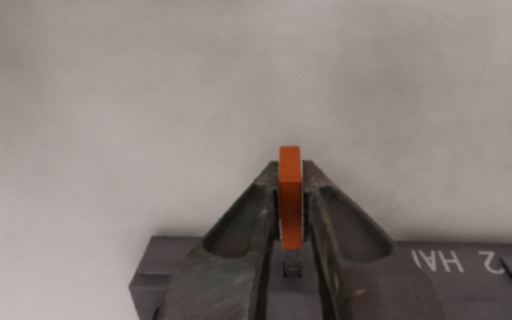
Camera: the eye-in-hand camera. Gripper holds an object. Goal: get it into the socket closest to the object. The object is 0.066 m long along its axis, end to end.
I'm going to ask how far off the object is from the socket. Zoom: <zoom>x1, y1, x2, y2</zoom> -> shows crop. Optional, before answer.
<zoom>220, 190, 340, 310</zoom>
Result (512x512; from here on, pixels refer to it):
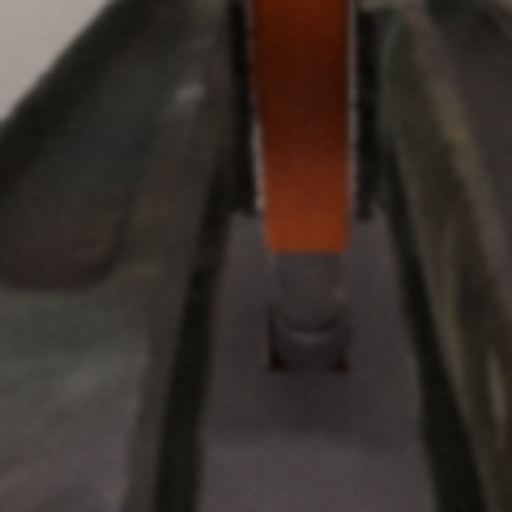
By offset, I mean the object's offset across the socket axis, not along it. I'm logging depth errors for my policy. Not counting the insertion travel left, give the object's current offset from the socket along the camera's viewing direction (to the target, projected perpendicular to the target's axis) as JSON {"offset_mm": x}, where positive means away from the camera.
{"offset_mm": -4.1}
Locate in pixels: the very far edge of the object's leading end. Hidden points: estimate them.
(310, 312)
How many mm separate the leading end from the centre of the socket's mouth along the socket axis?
3.7 mm
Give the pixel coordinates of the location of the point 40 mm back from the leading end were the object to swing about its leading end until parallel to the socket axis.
(311, 51)
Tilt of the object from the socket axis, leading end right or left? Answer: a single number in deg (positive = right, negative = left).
1
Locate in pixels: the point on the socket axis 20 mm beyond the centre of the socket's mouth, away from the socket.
(307, 206)
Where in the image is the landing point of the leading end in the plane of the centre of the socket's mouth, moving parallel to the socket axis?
(310, 367)
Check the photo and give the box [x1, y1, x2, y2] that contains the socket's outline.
[264, 306, 350, 373]
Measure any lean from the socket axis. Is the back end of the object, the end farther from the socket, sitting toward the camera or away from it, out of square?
Toward the camera
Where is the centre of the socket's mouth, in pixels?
(307, 339)
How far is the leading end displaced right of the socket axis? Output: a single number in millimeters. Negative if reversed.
0.3
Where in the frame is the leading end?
(310, 344)
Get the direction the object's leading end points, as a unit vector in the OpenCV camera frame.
[0.08, 0.77, 0.63]
